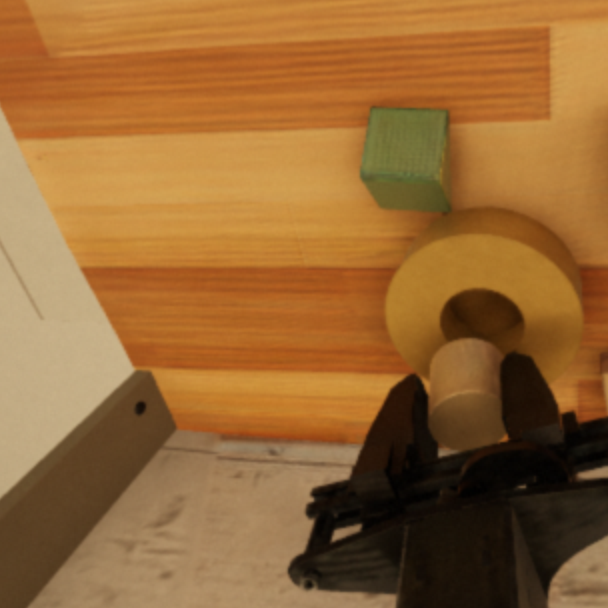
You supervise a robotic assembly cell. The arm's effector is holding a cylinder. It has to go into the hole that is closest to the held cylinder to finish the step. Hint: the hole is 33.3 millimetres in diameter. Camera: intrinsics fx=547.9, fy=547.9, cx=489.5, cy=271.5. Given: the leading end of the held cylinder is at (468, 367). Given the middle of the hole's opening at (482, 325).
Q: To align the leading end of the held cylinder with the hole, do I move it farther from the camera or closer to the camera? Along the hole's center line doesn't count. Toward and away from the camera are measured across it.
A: closer
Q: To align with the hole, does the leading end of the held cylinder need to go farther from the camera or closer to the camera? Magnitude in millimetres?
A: closer, 14.9 mm
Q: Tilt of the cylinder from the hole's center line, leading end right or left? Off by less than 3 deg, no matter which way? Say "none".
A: left
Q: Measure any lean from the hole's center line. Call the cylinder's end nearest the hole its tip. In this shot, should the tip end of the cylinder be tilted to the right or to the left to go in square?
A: It should be tilted to the right.
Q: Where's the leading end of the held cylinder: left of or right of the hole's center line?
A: left
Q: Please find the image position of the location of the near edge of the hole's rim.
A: (490, 289)
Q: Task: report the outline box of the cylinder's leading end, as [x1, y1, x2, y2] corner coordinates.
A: [430, 337, 505, 394]
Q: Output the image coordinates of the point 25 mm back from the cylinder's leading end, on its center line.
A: (469, 414)
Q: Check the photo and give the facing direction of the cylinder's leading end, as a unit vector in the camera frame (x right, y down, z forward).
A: [-0.06, -0.52, 0.85]
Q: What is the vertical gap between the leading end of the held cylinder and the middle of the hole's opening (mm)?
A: 8.4 mm
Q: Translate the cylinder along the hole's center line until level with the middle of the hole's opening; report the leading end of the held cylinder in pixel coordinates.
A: (471, 353)
